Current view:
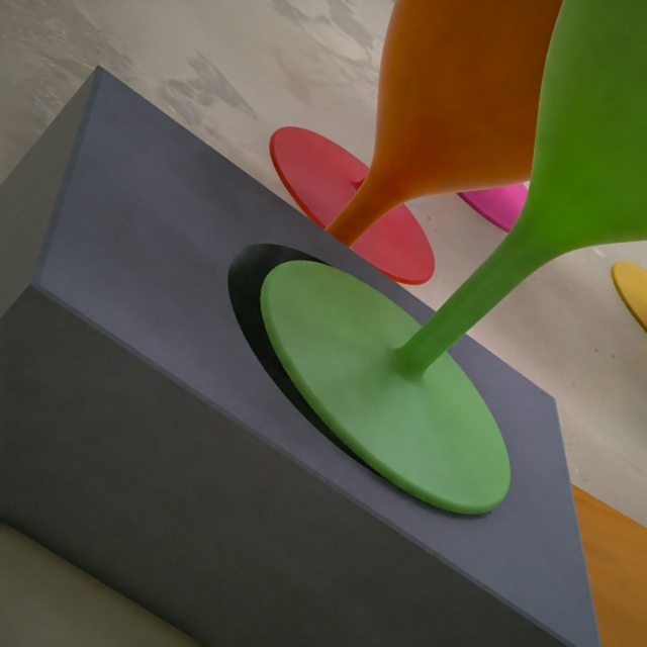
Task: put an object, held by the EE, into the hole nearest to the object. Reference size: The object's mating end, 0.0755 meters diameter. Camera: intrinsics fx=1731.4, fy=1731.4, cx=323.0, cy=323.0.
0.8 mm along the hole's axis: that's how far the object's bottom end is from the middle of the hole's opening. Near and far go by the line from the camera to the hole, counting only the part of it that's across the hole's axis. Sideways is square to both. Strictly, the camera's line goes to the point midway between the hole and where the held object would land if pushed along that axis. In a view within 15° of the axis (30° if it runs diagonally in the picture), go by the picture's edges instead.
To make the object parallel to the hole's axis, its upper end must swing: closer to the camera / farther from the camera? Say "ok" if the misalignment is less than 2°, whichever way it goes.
ok
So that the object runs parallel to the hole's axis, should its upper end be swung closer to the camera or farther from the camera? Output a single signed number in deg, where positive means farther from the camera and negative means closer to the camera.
0
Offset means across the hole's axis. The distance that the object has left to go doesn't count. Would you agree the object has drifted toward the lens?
No
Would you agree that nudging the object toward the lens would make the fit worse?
No
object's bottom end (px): [385, 385]
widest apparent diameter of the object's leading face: 324 px
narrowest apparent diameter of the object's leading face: 132 px
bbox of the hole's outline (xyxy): [228, 244, 483, 498]
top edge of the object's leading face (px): [271, 271]
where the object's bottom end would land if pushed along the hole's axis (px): [383, 388]
